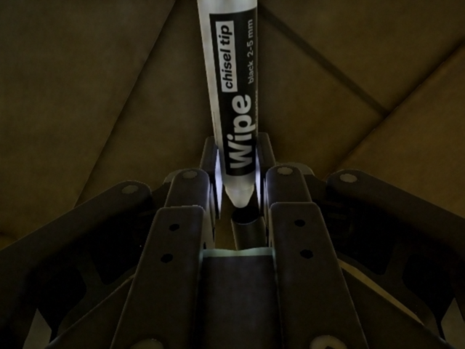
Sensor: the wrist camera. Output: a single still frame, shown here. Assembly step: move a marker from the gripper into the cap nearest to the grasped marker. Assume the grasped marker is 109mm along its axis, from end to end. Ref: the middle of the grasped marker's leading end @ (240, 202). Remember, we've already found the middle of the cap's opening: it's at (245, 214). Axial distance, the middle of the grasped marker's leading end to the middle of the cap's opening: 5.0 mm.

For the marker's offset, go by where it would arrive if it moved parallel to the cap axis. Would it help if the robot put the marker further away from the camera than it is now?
No
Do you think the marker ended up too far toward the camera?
No
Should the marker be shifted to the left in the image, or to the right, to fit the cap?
It should be shifted to the right.
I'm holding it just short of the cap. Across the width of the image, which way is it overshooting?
To the left.
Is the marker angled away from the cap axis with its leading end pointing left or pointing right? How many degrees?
Left, 7°
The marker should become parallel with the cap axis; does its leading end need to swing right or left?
Right
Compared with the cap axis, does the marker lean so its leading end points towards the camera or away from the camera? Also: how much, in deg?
Away, 11°
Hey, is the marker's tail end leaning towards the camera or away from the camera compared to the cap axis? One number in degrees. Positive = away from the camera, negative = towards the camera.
-11
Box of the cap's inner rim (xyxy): [232, 205, 259, 223]
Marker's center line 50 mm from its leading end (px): (235, 118)
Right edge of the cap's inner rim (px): (259, 211)
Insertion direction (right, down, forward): [0.21, 0.84, 0.50]
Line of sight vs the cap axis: 51°
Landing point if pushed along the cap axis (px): (242, 209)
